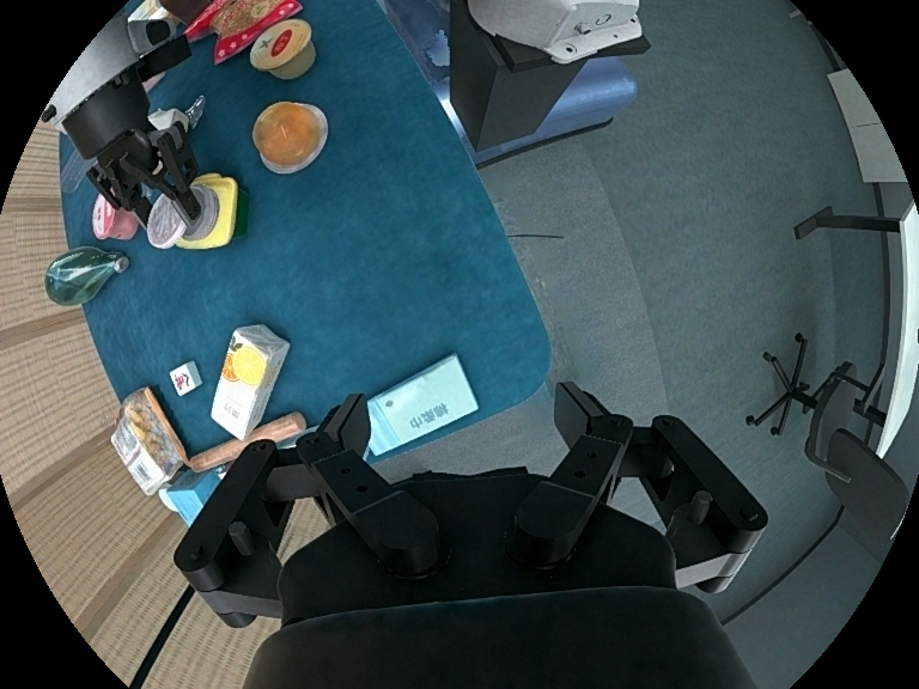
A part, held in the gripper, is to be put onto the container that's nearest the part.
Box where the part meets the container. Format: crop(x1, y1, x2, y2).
crop(110, 160, 240, 290)
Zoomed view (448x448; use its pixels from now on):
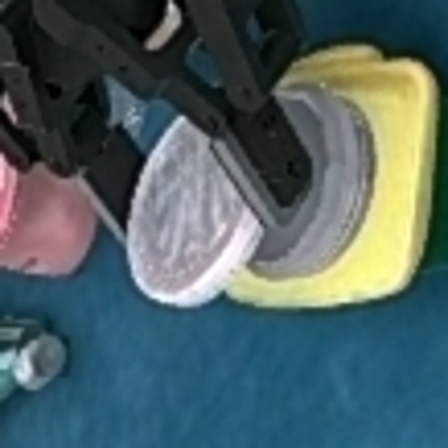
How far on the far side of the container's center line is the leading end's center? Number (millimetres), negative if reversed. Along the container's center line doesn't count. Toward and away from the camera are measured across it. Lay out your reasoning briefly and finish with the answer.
Leading end at (209, 203), container at (268, 178)
Gap along the axis ≈ 16.0 mm
Pushed straight on, it lands at (244, 205)
Its miss has a component of 19.2 px to the far side
Scale that way ≈ 2.0 px/mm
Offset = 19.2 / 2.0 = 9.6 mm
Answer: 9.6
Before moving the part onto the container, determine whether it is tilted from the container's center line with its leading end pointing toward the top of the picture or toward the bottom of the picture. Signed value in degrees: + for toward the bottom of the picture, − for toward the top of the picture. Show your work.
Leading end at (209, 203)
10 mm back along its center line: (188, 194)
If it were straight, that would be at (187, 201)
The difference has a component of 7.5 px toward the top of the picture
At about 3.48 px/mm, that's 7.5 / 3.48 = 2.2 mm
Its tail end leans asin(2.2 / 10) = 13° that way, so its leading end points toward the bottom of the picture
Answer: 13
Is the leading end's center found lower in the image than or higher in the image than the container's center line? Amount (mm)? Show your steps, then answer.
Leading end at (209, 203), container at (268, 178)
Gap along the axis ≈ 16.0 mm
Pushed straight on, it lands at (244, 205)
Its miss has a component of 29.6 px toward the bottom of the picture
Scale that way ≈ 3.3 px/mm
Offset = 29.6 / 3.3 = 9.0 mm
Answer: 9.0 mm lower
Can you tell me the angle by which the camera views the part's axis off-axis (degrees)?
51
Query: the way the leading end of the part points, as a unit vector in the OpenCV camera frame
[-0.05, -0.04, 1.00]
